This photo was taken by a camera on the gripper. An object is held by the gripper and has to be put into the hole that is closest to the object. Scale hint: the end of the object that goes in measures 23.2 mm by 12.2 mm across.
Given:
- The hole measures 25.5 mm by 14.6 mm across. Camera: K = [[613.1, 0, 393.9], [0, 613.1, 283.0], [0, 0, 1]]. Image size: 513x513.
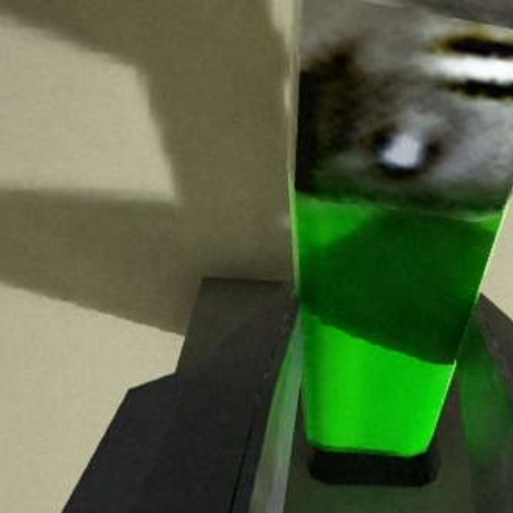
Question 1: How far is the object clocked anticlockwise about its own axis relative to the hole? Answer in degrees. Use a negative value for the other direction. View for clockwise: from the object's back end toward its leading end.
-3
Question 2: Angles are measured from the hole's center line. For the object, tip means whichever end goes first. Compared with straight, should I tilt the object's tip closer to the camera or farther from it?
Closer to the camera.
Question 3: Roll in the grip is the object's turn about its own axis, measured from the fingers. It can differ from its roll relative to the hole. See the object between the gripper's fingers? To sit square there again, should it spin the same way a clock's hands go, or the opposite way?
It should spin the opposite way to a clock's hands, by 2°.
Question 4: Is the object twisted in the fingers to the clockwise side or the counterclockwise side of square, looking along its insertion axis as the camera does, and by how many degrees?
the clockwise side, 2 degrees
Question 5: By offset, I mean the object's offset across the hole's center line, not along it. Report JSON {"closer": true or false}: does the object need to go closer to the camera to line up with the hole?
{"closer": true}
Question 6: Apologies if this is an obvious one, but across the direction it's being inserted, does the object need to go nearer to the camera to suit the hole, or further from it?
nearer
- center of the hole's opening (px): (373, 450)
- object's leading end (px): (368, 422)
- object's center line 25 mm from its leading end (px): (379, 347)
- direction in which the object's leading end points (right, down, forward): [-0.10, 0.63, 0.77]
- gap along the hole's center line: 7.5 mm
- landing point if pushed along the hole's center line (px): (365, 446)
